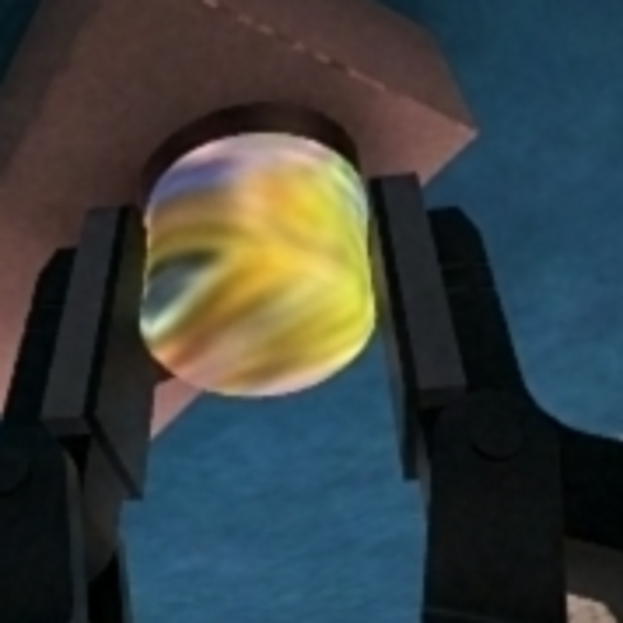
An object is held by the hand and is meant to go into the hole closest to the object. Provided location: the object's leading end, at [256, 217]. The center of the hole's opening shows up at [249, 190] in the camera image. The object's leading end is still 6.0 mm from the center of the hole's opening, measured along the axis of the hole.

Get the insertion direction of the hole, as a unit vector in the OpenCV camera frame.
[-0.14, -0.78, 0.61]
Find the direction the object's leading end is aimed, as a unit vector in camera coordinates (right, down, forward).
[-0.01, -0.75, 0.67]
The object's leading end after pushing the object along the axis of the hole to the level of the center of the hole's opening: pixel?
[251, 190]
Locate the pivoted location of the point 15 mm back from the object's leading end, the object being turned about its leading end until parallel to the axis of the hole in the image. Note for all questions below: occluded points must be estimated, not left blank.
[271, 293]
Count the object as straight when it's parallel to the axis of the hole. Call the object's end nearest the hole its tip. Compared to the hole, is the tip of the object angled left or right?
Right.
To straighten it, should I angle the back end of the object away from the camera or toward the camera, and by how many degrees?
Away from the camera, 5 degrees
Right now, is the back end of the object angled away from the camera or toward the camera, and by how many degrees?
Toward the camera, 5 degrees
